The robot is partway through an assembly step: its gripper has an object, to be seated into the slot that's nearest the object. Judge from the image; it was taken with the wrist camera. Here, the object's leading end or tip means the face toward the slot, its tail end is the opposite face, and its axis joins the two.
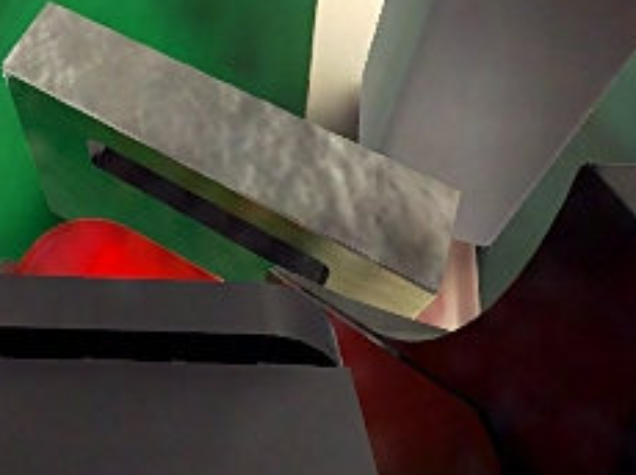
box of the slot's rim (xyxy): [86, 142, 328, 286]
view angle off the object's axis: 64 deg
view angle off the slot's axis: 72 deg
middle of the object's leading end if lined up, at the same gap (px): (174, 265)
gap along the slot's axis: 12 mm

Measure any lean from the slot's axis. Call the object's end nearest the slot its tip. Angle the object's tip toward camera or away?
toward

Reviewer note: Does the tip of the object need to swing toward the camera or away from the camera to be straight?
The tip needs to swing 12° toward the camera.
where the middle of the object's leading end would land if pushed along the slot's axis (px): (200, 210)
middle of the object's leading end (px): (175, 265)
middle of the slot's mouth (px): (199, 210)
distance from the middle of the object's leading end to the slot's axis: 0 mm
